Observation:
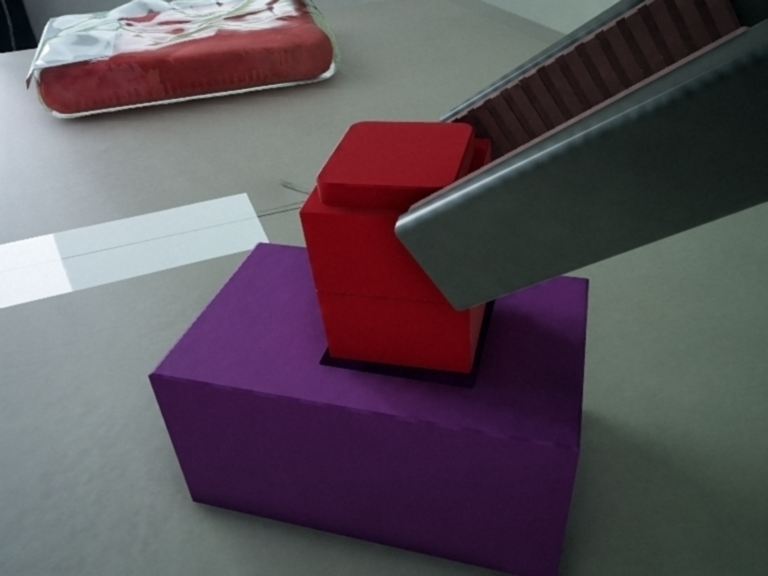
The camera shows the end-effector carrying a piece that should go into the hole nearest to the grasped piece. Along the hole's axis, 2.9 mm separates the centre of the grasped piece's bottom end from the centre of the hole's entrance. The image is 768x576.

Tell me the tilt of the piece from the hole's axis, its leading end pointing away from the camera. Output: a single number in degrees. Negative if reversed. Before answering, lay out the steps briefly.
If it were straight, the piece would be seen about 52° from end-on
It's seen about 49° from end-on
Its back end leans 52 - 49 = 3° toward the camera, so its leading end points away from the camera
So: 3
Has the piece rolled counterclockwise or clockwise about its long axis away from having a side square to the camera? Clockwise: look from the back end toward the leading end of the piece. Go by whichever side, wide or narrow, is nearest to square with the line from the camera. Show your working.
Across its leading end, its midline runs from (350, 310) to (481, 323)
Square to the camera, that would run from (347, 323) to (481, 310)
So it's rolled about 17° clockwise
So: clockwise
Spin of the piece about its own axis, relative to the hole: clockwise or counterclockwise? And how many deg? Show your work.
Across its leading end, its midline runs from (350, 310) to (481, 323)
Matched to the hole, that would run from (350, 310) to (481, 324)
So it's rolled about 1° counterclockwise
So: counterclockwise, 1 deg
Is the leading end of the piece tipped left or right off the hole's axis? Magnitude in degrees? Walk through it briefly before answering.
Leading end at (414, 317)
30 mm back along its center line: (403, 208)
If it were straight, that would be at (410, 204)
The difference has a component of 7.4 px left
At about 4.81 px/mm, that's 7.4 / 4.81 = 1.5 mm
Its back end leans asin(1.5 / 30) = 3° that way, so its leading end points right
So: right, 3 deg
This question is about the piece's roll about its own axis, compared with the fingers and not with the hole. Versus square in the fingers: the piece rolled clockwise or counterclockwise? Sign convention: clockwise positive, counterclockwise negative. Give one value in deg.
1
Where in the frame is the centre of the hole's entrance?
(412, 326)
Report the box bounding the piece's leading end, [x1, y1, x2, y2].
[329, 271, 491, 374]
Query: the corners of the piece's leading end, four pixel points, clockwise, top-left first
(368, 271), (491, 280), (470, 374), (329, 357)
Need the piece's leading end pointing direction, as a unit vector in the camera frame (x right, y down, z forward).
[0.10, 0.77, 0.62]
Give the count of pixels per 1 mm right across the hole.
4.2
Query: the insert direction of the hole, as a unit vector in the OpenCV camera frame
[0.05, 0.81, 0.58]
